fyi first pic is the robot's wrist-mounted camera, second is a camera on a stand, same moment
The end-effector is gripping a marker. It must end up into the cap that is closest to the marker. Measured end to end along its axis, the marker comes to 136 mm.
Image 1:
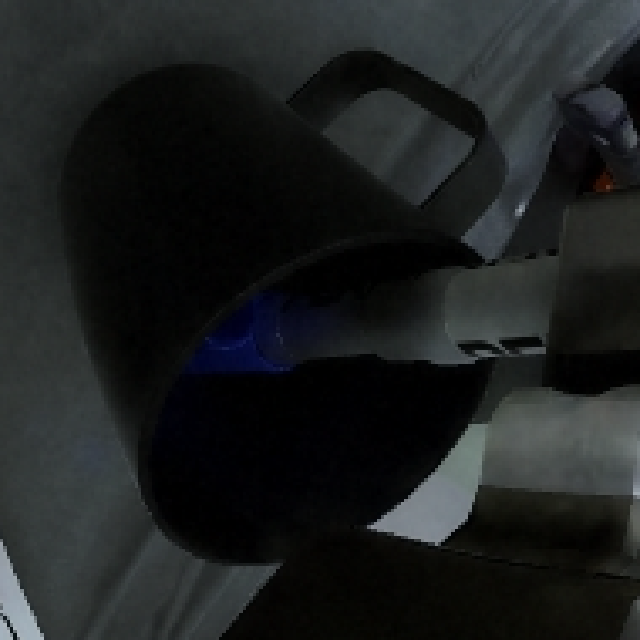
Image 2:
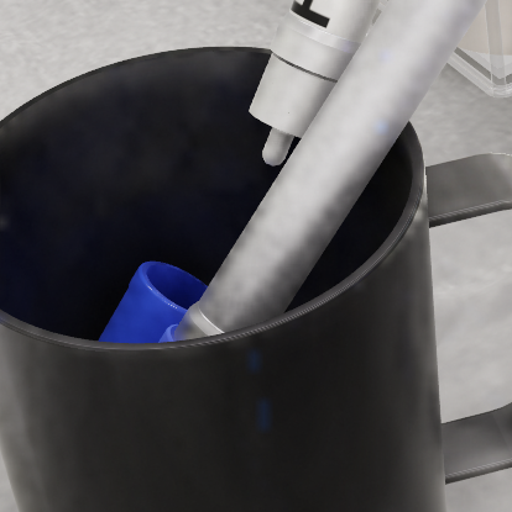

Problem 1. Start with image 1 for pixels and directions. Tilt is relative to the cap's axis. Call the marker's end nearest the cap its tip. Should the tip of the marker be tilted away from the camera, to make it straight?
No

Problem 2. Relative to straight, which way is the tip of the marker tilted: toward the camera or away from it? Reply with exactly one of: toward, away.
away

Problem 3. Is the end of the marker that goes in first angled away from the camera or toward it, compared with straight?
away

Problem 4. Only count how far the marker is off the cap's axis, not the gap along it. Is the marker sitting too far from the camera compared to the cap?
Yes

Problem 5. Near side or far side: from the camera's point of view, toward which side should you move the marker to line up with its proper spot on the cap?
Near side

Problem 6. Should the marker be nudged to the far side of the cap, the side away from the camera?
No

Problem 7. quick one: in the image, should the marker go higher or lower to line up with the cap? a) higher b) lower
a
